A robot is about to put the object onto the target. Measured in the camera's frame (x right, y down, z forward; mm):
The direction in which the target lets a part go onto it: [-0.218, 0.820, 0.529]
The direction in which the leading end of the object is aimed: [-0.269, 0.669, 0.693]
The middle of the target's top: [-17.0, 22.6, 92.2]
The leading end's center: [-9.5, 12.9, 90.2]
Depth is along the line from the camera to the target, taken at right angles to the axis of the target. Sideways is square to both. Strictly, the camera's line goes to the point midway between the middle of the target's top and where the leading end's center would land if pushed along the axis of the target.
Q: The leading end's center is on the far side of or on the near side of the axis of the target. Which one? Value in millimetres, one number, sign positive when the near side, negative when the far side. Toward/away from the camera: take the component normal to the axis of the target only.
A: -3.6

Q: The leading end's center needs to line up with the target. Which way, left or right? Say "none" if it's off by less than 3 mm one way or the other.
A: Left

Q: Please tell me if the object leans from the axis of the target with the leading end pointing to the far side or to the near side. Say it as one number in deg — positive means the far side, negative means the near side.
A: 13

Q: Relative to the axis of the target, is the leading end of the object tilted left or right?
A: Left
